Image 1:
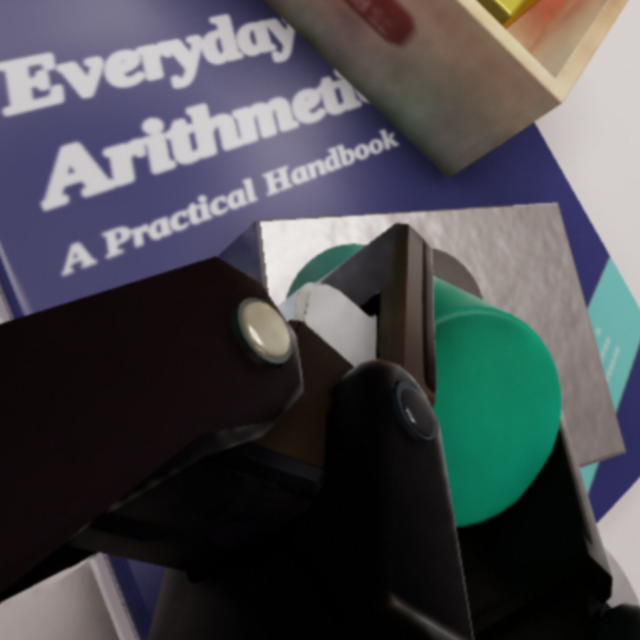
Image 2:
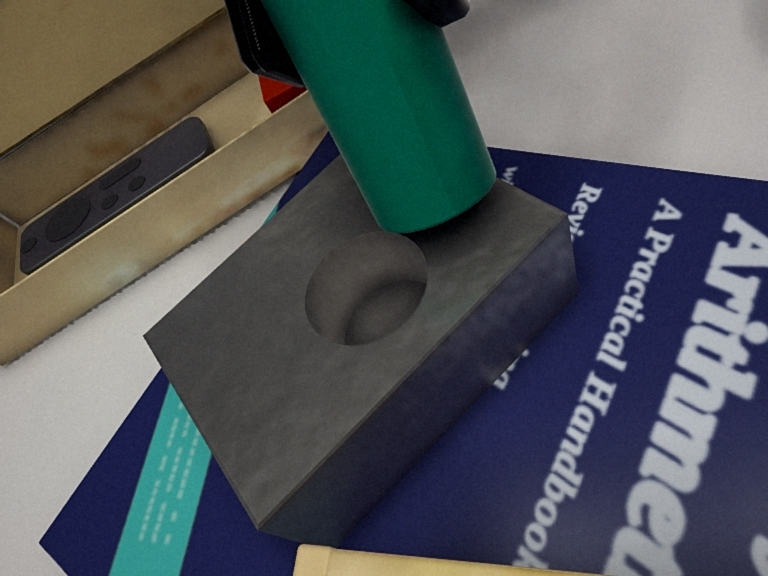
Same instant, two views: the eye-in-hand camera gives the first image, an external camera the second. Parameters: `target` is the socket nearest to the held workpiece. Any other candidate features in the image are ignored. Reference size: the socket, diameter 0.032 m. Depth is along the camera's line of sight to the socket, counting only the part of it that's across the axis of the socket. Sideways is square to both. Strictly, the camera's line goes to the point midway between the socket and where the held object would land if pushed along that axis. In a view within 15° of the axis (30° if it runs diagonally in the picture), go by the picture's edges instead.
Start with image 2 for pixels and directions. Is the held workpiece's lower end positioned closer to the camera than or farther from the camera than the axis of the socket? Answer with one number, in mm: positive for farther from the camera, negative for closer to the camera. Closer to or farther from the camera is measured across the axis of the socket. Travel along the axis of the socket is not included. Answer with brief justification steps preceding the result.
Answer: Image 2: leading end at (435, 198), socket at (364, 284)
Image 1: leading end at (349, 310), socket at (432, 311)
Let g be the gap along the axis, d the offset away from image 2's camera, and s the offset to the right in image 2
s ≈ 25.0 mm
In image 2 it looks 6.2 mm out along the axis: 0.65 g + 0.76 d - 0.12 s = 6.2
In image 1 it looks -17.6 mm out along the axis: 0.53 g - 0.37 d - 0.76 s = -17.6
Solving: g = 6.9 mm, d = 6.2 mm
So: +6.2
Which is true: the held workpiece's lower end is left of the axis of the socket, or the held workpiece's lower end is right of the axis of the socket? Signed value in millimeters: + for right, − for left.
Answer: +25.0
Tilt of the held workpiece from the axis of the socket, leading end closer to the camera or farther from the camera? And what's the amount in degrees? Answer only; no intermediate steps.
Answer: 24° closer
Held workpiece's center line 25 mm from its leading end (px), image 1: (385, 343)
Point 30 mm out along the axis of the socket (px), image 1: (504, 288)
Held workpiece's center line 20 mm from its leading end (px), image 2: (400, 119)
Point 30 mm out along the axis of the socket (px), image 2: (305, 206)
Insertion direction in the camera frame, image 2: [0.36, 0.51, 0.78]
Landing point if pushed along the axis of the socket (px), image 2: (444, 216)
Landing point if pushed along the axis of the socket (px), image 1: (337, 315)
